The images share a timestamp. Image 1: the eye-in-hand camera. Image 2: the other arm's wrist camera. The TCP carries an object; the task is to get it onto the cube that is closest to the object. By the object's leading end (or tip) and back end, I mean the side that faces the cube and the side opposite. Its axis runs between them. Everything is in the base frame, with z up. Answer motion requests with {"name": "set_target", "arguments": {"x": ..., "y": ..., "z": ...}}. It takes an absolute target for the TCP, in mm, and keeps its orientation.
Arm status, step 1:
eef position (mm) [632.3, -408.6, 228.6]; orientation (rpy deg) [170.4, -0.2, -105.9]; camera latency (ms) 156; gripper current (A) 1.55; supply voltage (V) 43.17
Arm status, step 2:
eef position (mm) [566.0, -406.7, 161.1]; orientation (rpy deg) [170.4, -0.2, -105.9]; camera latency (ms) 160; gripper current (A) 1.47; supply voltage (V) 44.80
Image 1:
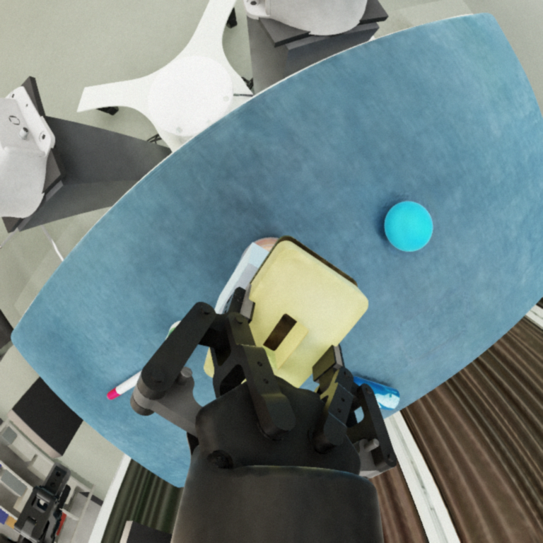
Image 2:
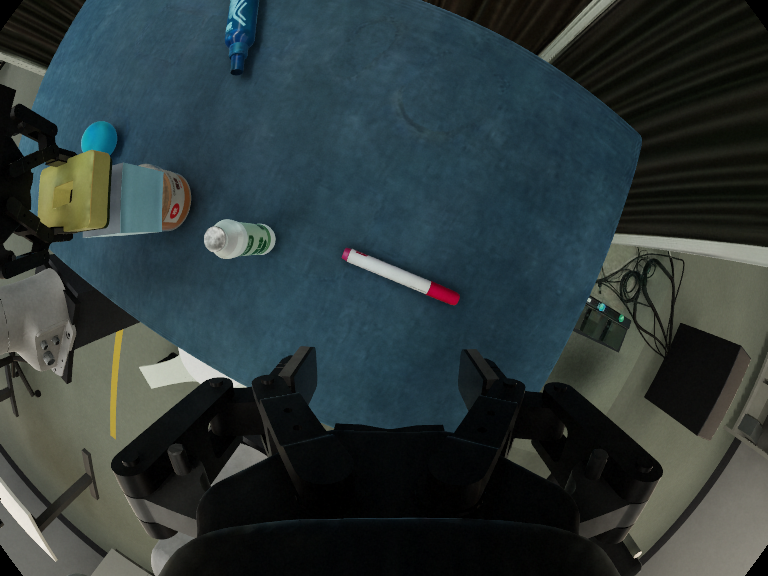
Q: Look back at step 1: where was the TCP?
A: [632.3, -408.6, 228.6]
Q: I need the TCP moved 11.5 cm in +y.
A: {"name": "set_target", "arguments": {"x": 566.0, "y": -291.7, "z": 161.1}}
